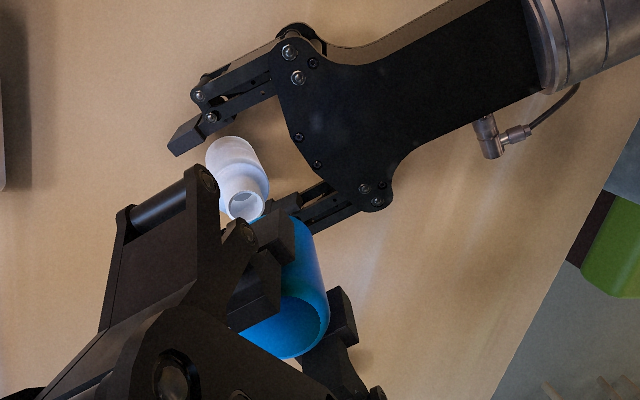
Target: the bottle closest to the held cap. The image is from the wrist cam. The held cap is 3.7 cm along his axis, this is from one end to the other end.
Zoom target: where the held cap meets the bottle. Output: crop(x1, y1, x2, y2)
crop(150, 120, 410, 380)
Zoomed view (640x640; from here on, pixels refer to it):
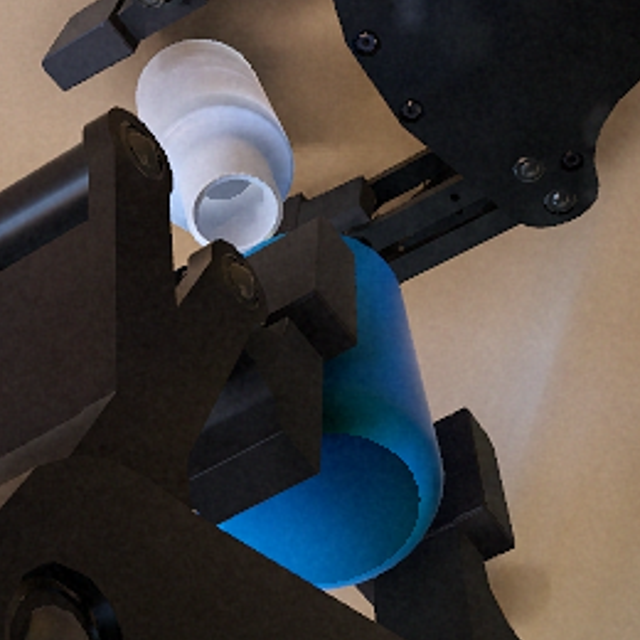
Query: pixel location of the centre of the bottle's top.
(235, 212)
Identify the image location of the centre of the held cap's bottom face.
(309, 315)
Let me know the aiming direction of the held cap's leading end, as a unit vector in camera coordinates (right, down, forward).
[-0.14, -0.42, 0.90]
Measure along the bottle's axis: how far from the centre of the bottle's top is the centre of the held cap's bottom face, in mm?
35.7 mm
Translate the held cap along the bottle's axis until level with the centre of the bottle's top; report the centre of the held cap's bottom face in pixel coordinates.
(266, 204)
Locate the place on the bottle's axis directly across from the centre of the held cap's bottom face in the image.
(271, 325)
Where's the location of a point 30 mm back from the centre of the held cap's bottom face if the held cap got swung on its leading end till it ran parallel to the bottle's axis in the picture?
(364, 458)
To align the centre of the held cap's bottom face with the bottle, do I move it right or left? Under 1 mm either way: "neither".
Left
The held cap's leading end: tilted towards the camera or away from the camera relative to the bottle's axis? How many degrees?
Away, 2.7 deg
